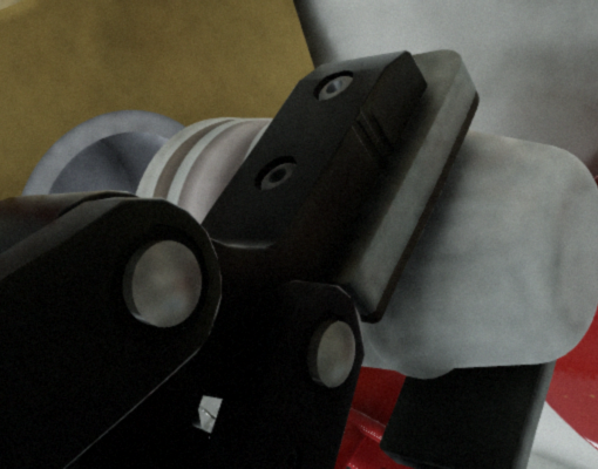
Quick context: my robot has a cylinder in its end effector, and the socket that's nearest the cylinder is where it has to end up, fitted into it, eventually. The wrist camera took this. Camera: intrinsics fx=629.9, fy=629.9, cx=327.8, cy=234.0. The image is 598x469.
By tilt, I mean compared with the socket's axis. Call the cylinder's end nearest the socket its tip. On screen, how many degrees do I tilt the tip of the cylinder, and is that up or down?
6°, up
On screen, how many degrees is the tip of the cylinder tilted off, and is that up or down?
6°, down
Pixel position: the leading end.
[227, 232]
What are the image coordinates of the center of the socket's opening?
[137, 232]
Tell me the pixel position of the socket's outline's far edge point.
[212, 249]
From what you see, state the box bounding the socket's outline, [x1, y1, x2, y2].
[38, 131, 216, 330]
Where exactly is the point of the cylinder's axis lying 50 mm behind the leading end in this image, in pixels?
[448, 247]
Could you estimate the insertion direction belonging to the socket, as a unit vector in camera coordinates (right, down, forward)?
[-0.75, -0.15, 0.64]
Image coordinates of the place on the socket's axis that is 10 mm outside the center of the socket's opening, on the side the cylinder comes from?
[162, 239]
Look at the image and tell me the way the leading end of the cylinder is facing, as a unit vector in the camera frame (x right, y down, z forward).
[-0.77, -0.05, 0.64]
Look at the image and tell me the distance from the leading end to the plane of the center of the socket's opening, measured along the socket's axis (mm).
31.5 mm
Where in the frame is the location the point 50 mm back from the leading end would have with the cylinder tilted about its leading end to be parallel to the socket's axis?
[444, 281]
